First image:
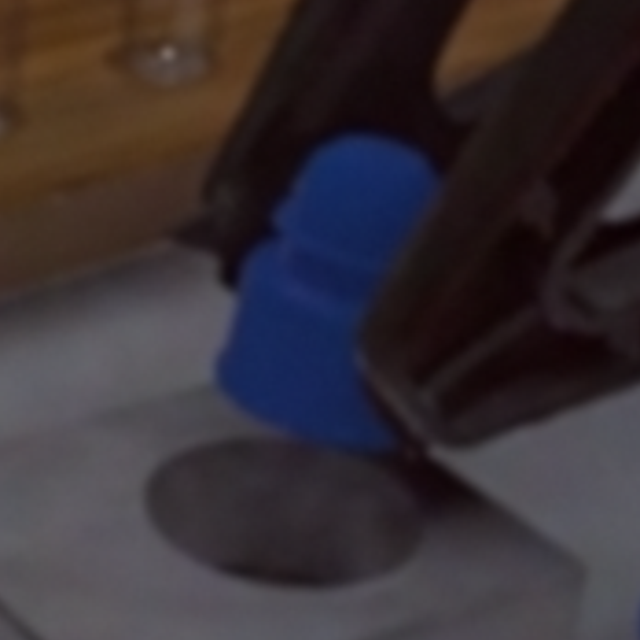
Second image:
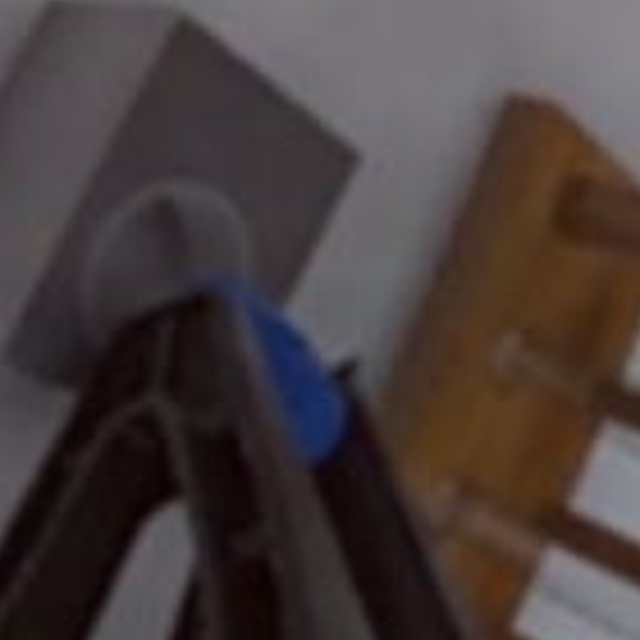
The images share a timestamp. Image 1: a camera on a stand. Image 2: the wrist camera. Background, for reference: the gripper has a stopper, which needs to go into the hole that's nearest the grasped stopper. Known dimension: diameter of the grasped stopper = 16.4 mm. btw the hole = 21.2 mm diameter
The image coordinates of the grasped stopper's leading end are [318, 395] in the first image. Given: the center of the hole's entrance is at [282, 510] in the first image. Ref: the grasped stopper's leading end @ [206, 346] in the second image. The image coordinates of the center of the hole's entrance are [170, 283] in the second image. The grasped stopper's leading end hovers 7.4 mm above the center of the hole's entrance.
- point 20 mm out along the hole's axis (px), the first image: [312, 275]
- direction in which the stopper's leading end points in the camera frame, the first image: [-0.18, 0.92, 0.35]
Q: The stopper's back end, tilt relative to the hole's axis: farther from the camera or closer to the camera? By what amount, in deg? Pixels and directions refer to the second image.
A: closer, 1 deg
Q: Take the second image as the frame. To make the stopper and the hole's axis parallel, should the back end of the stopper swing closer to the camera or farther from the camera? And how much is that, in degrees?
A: farther, 1 deg
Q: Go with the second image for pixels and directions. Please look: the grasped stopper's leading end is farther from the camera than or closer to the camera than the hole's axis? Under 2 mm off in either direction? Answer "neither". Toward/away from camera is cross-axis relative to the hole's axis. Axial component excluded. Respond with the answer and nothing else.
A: farther
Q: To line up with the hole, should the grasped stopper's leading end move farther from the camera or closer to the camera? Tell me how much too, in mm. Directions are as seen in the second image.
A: closer, 2.4 mm
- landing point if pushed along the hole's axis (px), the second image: [167, 327]
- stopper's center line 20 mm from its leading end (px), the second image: [313, 433]
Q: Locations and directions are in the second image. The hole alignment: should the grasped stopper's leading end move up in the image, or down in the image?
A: up
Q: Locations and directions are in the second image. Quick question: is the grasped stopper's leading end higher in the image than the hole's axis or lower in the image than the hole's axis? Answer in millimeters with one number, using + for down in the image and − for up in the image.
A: 4.6
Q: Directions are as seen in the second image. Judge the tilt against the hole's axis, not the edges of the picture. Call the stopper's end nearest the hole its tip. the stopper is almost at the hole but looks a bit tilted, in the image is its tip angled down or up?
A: its tip is angled up.
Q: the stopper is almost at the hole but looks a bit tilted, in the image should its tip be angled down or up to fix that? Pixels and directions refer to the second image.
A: its tip should be angled down.
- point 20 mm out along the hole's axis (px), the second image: [284, 334]
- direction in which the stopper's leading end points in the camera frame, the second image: [-0.54, -0.40, 0.74]
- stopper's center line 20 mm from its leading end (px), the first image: [381, 155]
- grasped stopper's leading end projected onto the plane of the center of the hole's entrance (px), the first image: [307, 479]
